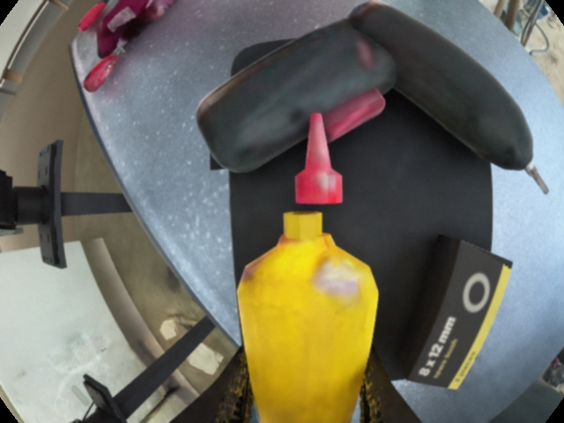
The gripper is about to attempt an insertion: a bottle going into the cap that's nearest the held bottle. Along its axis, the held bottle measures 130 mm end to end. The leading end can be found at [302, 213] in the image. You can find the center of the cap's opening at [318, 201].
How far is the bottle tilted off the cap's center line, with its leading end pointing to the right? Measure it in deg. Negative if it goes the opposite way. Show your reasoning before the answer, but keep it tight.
Leading end at [302, 213]
50 mm back along its center line: [303, 323]
If it were straight, that would be at [300, 320]
The difference has a component of 2.8 px to the right
At about 2.19 px/mm, that's 2.8 / 2.19 = 1.3 mm
Its rear end leans asin(1.3 / 50) = 1° that way, so its leading end points to the left
Final answer: -1

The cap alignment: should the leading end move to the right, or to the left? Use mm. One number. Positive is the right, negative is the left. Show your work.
Leading end at [302, 213], cap at [318, 201]
Gap along the axis ≈ 4.0 mm
Pushed straight in, it lands at [302, 203]
Its miss has a component of 16.5 px to the left
Scale that way ≈ 2.42 px/mm
Offset = 16.5 / 2.42 = 6.8 mm
Final answer: 6.8
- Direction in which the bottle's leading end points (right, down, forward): [-0.03, -1.00, -0.08]
